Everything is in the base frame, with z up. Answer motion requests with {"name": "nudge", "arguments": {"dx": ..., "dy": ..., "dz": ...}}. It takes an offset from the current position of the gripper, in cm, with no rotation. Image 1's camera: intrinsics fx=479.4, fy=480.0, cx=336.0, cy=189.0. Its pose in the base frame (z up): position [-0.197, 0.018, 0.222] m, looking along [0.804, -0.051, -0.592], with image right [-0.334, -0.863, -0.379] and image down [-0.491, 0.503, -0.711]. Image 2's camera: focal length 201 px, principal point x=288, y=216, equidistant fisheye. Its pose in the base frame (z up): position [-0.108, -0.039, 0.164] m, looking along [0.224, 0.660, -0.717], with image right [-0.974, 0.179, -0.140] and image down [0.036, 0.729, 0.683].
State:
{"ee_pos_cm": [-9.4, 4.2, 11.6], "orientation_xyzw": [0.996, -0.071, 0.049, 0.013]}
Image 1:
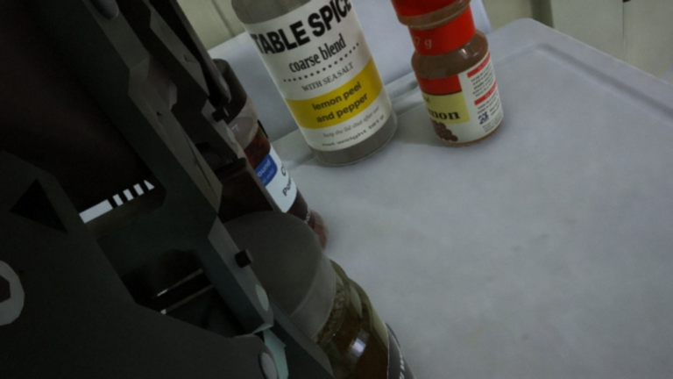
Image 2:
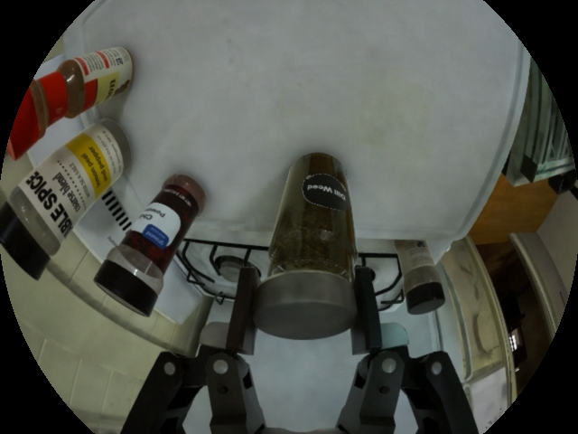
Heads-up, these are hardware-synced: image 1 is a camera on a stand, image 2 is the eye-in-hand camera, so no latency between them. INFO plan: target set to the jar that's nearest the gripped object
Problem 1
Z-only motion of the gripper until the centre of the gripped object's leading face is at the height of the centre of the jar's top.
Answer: {"name": "nudge", "arguments": {"dx": 0.0, "dy": 0.0, "dz": -0.6}}

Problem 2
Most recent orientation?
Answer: [0.996, -0.071, 0.049, 0.013]
